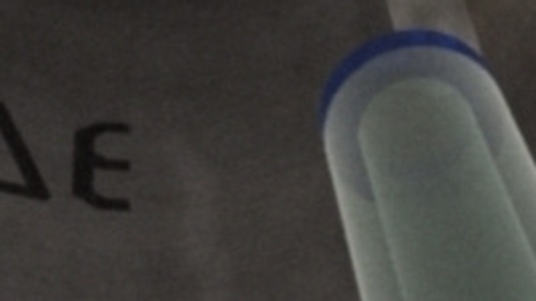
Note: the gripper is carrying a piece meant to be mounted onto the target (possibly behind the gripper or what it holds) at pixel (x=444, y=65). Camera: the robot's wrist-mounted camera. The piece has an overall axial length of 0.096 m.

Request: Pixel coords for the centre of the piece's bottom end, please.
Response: x=409, y=111
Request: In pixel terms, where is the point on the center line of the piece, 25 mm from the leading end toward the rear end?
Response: x=438, y=192
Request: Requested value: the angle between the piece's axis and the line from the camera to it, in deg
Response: 29
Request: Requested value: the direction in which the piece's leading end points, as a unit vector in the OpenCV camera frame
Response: [-0.20, -0.46, 0.87]
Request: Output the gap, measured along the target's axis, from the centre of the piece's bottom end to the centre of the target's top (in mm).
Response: 9
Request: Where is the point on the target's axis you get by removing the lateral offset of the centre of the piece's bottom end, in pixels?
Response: x=454, y=96
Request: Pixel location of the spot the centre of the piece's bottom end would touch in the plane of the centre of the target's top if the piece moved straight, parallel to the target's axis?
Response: x=401, y=80
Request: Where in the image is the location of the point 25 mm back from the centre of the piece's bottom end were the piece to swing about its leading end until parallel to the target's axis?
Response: x=436, y=207
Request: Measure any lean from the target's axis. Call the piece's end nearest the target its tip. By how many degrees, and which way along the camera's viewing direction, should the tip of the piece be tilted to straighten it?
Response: 5° toward the camera
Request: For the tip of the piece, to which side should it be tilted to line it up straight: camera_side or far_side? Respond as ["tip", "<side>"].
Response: ["tip", "camera_side"]
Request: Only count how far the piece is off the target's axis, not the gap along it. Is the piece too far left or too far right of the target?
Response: left
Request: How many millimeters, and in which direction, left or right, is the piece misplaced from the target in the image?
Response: 7 mm, left
